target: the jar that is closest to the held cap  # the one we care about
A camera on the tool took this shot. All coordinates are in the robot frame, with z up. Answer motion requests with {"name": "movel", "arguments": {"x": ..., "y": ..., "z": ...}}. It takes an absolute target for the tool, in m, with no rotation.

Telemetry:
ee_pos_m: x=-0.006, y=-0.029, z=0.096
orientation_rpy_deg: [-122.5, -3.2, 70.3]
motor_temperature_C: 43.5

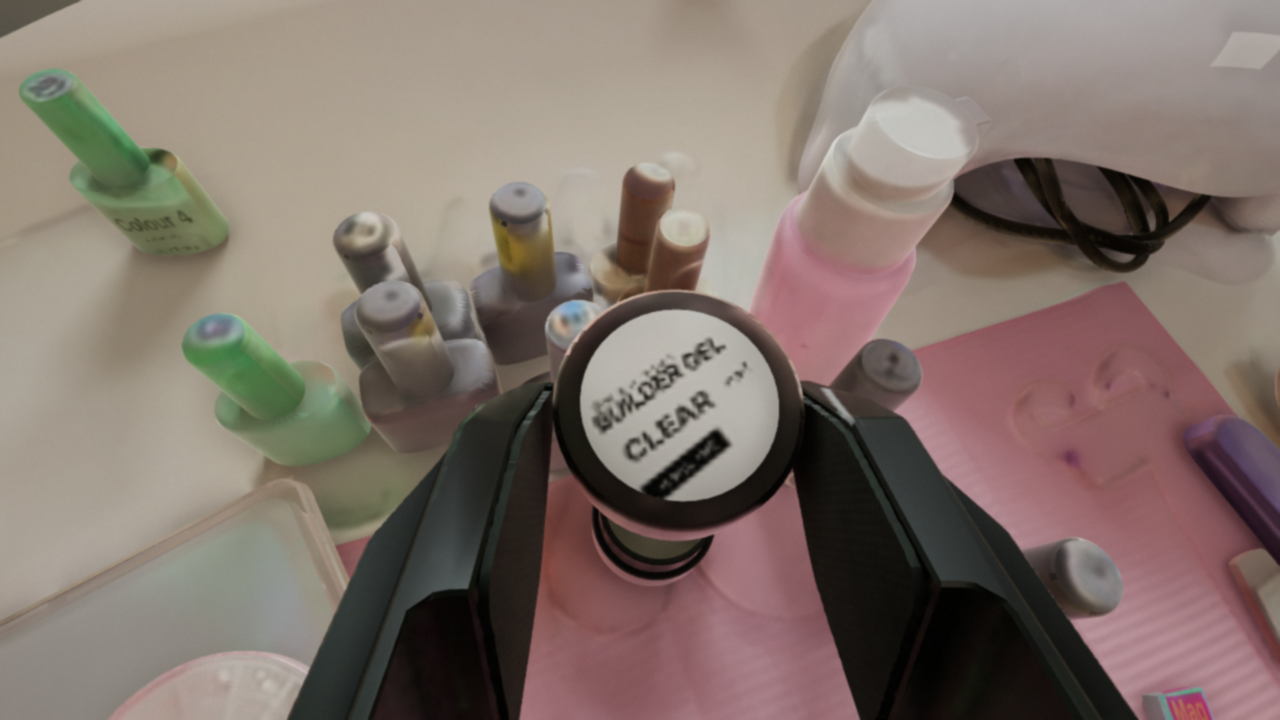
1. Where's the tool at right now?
x=-0.006, y=-0.029, z=0.096

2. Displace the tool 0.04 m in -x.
{"name": "movel", "arguments": {"x": -0.046, "y": -0.029, "z": 0.096}}
